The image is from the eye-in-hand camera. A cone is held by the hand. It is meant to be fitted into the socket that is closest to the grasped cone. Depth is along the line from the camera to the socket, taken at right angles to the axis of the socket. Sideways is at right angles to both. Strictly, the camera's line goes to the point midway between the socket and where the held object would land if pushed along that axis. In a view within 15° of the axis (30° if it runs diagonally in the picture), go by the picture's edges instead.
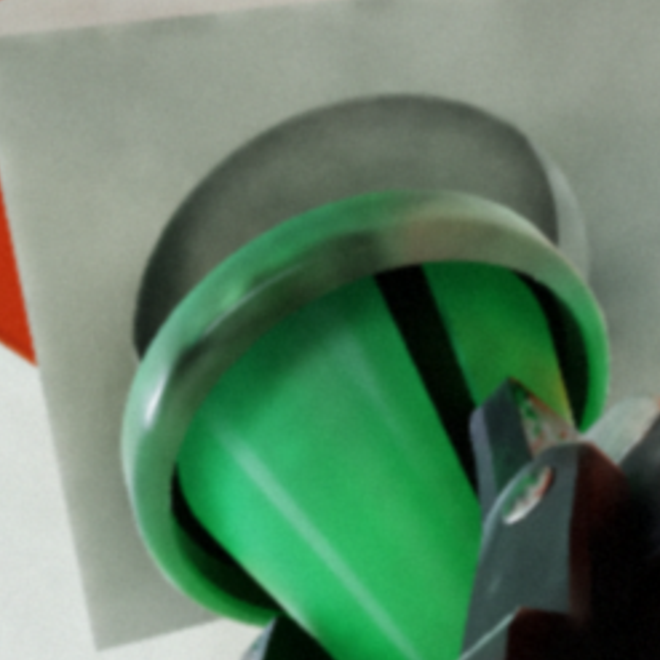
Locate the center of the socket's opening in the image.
[375, 317]
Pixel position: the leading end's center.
[367, 400]
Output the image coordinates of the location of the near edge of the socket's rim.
[278, 123]
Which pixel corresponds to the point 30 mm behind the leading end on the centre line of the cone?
[453, 554]
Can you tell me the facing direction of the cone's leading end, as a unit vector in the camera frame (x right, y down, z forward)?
[-0.38, -0.46, 0.81]
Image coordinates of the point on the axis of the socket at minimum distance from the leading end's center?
[394, 351]
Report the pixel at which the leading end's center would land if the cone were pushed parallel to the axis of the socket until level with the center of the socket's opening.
[350, 364]
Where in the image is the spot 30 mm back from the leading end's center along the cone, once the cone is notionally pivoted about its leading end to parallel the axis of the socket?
[435, 543]
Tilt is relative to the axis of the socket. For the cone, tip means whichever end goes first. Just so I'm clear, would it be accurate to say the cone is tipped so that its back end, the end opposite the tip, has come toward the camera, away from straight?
No
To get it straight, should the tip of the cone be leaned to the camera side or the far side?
Lean it 6° to the far side.
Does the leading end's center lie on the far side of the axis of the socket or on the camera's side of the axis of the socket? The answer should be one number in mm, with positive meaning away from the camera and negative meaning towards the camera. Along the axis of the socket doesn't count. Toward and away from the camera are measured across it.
5.5
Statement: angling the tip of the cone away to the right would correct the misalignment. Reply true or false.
true
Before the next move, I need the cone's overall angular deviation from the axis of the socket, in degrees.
7 degrees
